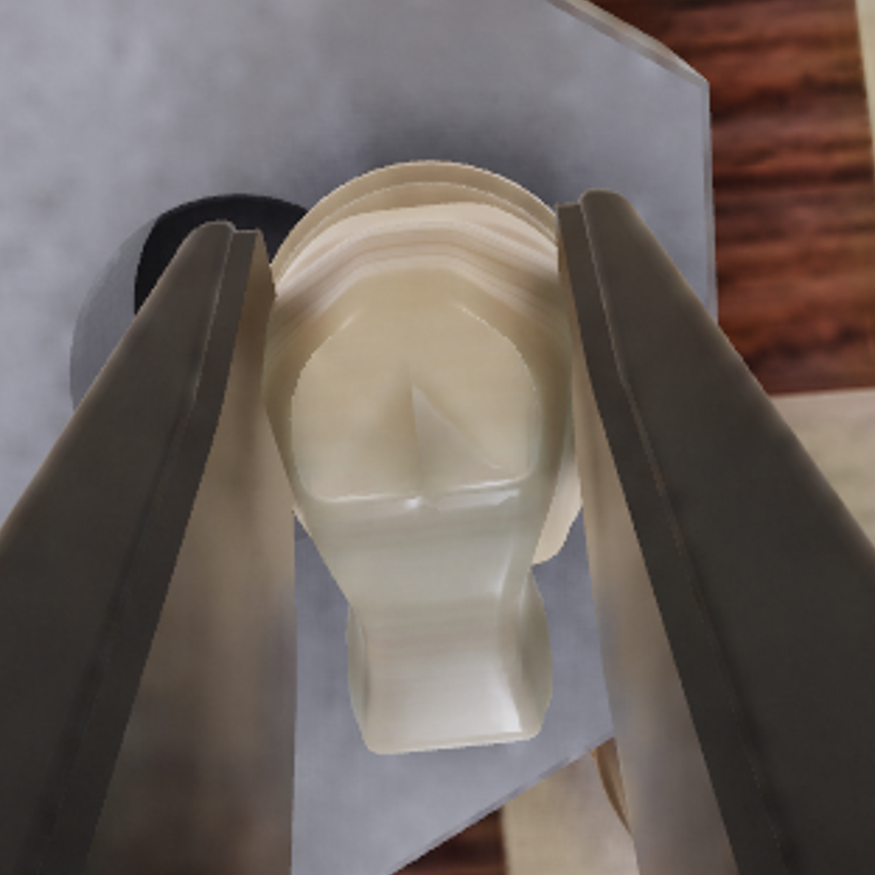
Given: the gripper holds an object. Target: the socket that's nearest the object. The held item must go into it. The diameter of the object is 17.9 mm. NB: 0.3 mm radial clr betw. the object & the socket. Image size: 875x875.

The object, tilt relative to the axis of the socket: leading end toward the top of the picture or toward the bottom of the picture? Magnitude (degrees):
up, 1°
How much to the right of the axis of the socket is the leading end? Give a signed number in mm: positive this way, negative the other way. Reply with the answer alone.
11
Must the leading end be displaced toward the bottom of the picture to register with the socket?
yes
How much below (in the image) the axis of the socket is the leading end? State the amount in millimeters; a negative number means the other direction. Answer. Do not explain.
-3
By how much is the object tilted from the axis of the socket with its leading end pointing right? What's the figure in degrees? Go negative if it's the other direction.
-1
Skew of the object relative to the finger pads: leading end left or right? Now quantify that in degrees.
0°
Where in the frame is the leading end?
x=431, y=340
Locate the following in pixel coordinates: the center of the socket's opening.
x=238, y=370
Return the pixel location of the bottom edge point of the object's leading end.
x=432, y=526
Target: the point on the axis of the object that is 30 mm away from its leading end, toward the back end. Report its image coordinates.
x=429, y=514
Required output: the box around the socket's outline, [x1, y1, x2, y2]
[69, 194, 409, 551]
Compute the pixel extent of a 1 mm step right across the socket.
18.3
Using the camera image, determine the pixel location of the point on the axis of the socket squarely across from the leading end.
x=219, y=405
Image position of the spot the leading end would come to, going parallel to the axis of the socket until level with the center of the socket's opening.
x=436, y=309
